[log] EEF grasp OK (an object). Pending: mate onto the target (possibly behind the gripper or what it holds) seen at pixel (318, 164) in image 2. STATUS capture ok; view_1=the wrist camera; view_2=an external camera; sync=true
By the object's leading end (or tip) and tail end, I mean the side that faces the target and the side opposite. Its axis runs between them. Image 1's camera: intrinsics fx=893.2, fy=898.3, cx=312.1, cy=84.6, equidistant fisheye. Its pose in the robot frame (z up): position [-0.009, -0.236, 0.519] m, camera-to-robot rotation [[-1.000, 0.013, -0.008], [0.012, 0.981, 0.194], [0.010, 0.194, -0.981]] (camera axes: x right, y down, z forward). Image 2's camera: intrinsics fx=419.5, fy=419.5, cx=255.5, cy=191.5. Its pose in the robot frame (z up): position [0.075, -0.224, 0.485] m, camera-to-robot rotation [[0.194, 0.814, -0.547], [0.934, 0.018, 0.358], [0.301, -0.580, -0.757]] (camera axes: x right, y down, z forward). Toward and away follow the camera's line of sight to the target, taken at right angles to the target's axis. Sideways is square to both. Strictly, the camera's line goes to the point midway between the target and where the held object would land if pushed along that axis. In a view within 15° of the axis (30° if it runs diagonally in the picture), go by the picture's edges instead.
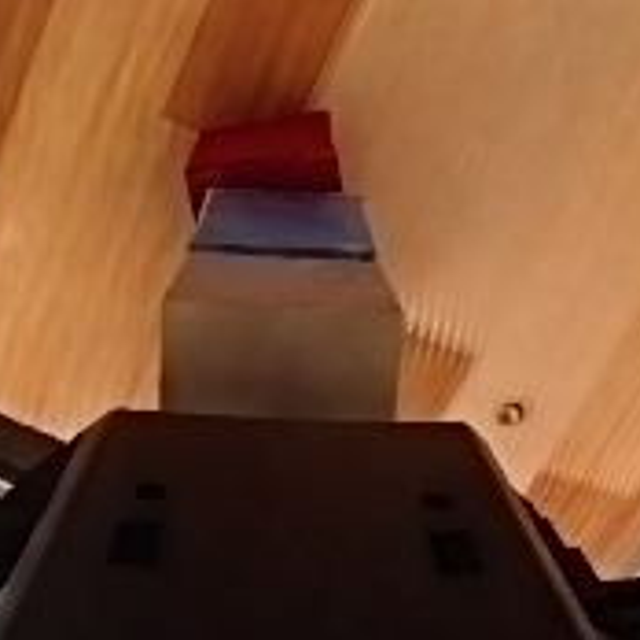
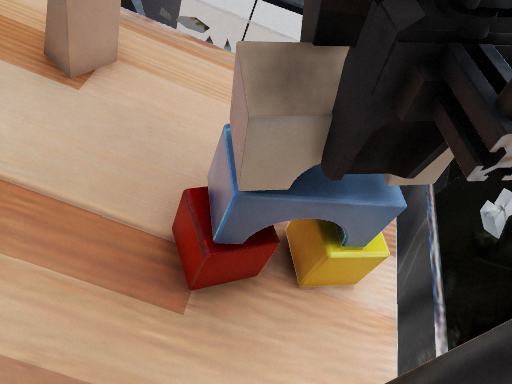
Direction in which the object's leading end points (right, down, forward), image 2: [-0.11, 0.59, 0.80]
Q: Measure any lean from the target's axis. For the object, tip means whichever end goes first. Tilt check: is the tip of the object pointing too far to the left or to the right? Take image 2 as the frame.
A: right
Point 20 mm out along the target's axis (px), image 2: (346, 121)
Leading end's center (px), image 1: (274, 443)
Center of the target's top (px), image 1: (276, 417)
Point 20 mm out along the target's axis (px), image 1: (272, 489)
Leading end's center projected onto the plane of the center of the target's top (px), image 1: (275, 420)
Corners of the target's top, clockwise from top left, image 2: (225, 121), (383, 141), (410, 206), (234, 194)
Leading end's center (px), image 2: (329, 151)
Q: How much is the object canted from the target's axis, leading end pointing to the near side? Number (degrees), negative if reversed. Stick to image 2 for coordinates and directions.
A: -6
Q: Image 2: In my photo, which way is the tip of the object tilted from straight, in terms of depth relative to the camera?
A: Away from the camera
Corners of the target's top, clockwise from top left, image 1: (188, 243), (377, 252), (350, 557), (191, 550)
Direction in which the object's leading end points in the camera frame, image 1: [-0.03, 0.00, 1.00]
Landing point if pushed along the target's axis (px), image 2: (320, 164)
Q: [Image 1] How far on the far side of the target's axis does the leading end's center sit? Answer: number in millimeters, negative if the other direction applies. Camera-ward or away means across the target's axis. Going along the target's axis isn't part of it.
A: 0.6
